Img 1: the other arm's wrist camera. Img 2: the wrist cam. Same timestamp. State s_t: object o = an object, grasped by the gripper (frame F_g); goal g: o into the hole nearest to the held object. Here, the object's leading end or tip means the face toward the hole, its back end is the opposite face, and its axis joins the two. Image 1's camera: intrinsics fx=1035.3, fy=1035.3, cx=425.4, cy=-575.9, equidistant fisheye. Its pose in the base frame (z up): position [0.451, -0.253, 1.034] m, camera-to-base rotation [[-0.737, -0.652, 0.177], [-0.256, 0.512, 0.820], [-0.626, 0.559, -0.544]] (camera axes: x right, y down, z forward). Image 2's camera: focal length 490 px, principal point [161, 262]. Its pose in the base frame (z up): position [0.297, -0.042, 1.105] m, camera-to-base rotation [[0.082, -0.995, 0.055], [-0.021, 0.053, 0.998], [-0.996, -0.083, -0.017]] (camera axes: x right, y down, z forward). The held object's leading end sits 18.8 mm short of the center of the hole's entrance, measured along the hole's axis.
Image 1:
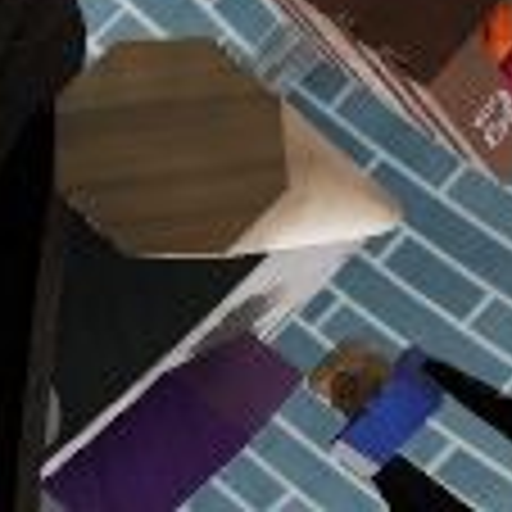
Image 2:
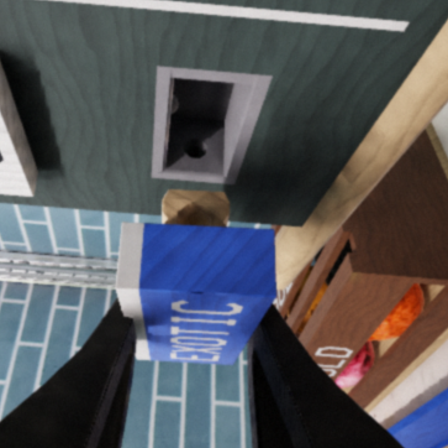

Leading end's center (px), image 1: [326, 357]
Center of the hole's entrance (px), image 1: [275, 328]
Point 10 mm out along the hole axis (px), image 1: [299, 347]
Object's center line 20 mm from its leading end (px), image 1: [374, 391]
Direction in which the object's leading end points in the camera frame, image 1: [-0.79, -0.44, 0.43]
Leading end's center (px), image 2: [193, 221]
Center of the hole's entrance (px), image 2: [202, 134]
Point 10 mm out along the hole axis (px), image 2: [200, 164]
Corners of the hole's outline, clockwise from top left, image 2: [171, 79], [252, 85], [224, 176], [163, 171]
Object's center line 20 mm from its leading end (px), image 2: [190, 282]
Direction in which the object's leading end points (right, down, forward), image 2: [0.06, -0.92, 0.38]
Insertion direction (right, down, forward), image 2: [0.06, -0.92, 0.38]
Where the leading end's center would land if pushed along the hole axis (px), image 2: [195, 169]
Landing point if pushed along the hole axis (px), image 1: [282, 323]

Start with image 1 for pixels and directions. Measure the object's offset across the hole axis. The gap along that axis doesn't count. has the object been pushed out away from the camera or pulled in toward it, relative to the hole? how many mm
pushed out away from the camera, 18 mm

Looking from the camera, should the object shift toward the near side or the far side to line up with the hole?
Near side

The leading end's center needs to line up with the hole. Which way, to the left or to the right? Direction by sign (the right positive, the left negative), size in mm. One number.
-3

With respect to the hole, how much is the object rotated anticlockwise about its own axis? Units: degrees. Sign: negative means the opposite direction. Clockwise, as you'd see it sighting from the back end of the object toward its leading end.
3
